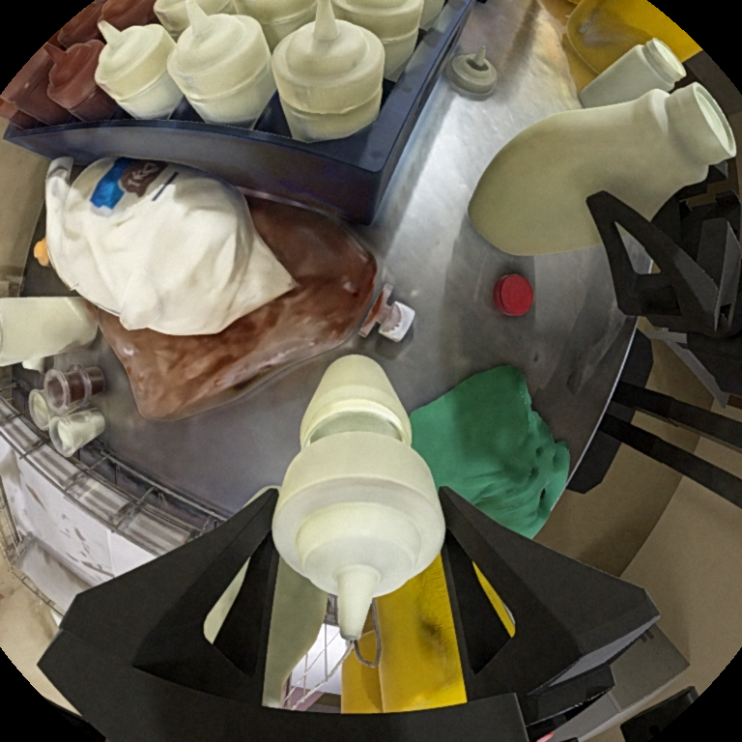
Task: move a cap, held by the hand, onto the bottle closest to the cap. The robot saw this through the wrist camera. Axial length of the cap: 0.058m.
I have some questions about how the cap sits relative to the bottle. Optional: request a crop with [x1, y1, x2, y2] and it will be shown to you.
[180, 290, 560, 670]
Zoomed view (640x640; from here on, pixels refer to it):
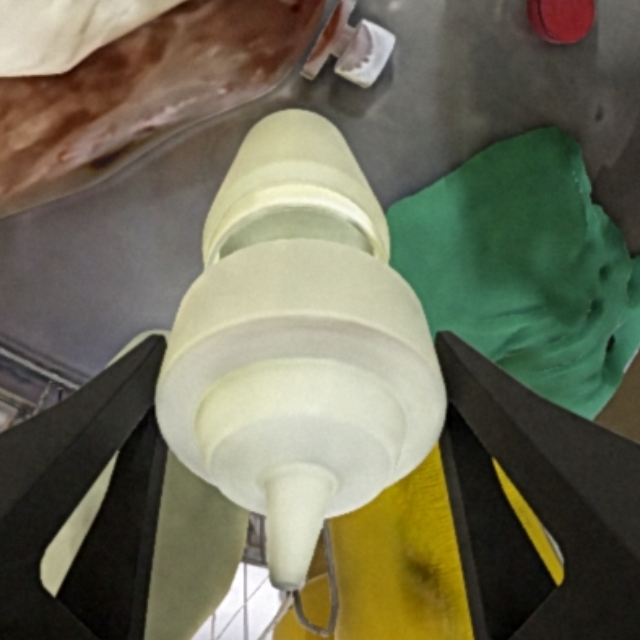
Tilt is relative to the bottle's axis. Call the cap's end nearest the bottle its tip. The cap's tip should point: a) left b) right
a
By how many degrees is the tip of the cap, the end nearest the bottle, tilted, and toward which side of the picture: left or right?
2° to the right
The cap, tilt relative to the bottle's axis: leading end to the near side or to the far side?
Near side
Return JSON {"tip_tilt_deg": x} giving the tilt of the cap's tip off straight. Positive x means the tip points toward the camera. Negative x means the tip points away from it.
{"tip_tilt_deg": 7}
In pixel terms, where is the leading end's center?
(301, 347)
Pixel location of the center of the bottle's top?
(297, 291)
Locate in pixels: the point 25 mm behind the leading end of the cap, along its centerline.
(300, 434)
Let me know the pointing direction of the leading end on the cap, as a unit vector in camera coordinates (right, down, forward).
[-0.03, -0.30, 0.95]
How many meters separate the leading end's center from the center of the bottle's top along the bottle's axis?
0.027 m
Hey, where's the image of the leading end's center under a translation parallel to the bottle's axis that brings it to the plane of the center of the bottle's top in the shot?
(299, 292)
